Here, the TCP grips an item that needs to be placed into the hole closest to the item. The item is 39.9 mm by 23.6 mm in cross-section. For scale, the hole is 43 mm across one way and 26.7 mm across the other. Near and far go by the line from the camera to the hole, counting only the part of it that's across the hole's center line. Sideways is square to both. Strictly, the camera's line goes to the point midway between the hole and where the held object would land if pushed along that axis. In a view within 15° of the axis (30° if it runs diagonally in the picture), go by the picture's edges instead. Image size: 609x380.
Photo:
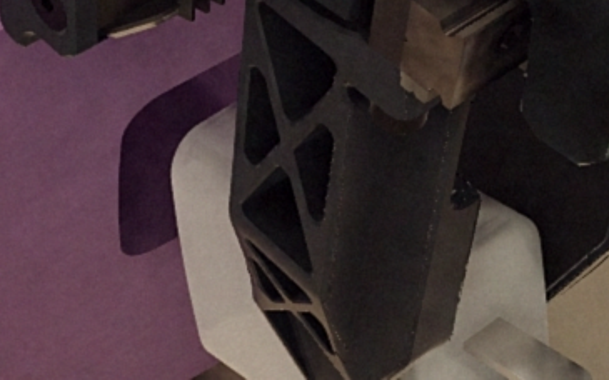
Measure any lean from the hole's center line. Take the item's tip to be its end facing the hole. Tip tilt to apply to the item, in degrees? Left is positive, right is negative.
-16°

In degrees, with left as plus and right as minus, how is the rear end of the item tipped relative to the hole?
-16°

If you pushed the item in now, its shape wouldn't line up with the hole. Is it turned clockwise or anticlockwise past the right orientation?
It's turned clockwise past it.

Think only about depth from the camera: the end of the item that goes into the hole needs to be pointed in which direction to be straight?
Toward the camera

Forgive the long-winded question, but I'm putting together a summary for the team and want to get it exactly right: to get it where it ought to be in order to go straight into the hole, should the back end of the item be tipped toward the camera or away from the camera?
Away

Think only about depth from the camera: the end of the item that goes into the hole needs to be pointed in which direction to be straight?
Toward the camera

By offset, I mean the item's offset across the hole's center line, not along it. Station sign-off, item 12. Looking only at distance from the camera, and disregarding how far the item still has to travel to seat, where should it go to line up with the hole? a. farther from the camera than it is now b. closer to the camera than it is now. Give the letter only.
b

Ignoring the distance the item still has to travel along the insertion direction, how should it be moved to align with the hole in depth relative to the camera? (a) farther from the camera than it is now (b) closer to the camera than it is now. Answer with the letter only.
b
